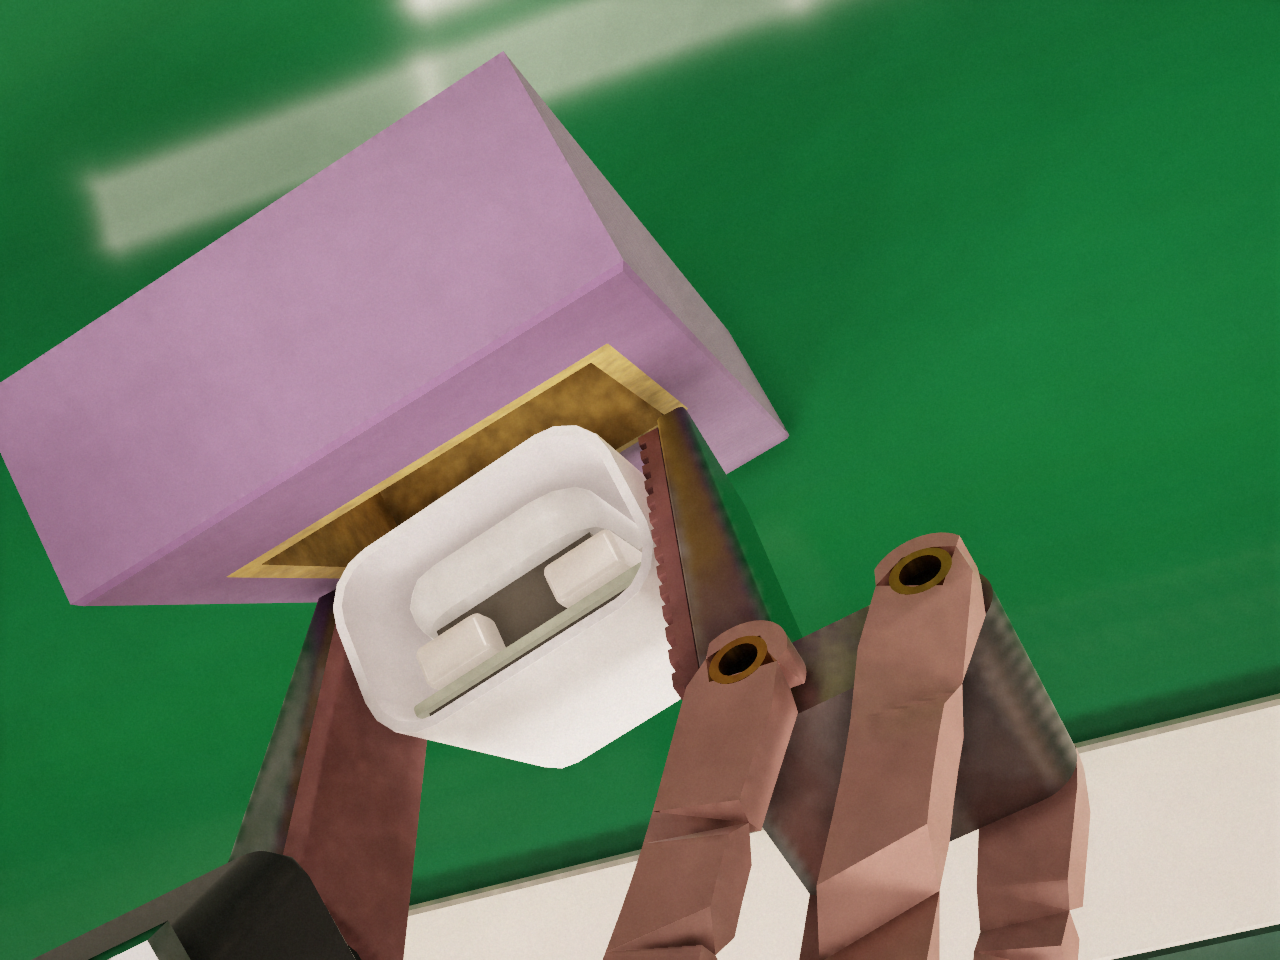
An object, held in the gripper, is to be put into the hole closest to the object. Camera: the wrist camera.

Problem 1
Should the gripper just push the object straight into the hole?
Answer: No. Swing the object's rear end 2° right and 16° farther from the camera, pivoting on its leading end. Shift the object 12.4 mm closer to the camera. Then guide it straight in.

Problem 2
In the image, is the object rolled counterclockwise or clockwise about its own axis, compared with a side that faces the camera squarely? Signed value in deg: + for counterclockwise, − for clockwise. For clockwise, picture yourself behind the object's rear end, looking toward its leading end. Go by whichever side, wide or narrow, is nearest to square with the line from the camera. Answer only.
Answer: +17

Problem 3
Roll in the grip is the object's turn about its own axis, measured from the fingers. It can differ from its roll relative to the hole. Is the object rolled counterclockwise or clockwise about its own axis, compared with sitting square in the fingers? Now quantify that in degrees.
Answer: counterclockwise, 1°
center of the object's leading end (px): (523, 536)
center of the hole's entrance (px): (489, 482)
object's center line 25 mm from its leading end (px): (593, 682)
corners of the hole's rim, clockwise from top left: (261, 564), (590, 362), (671, 416), (414, 570)
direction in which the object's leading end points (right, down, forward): [-0.42, -0.79, 0.45]
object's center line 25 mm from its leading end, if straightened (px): (604, 687)
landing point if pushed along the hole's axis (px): (502, 496)
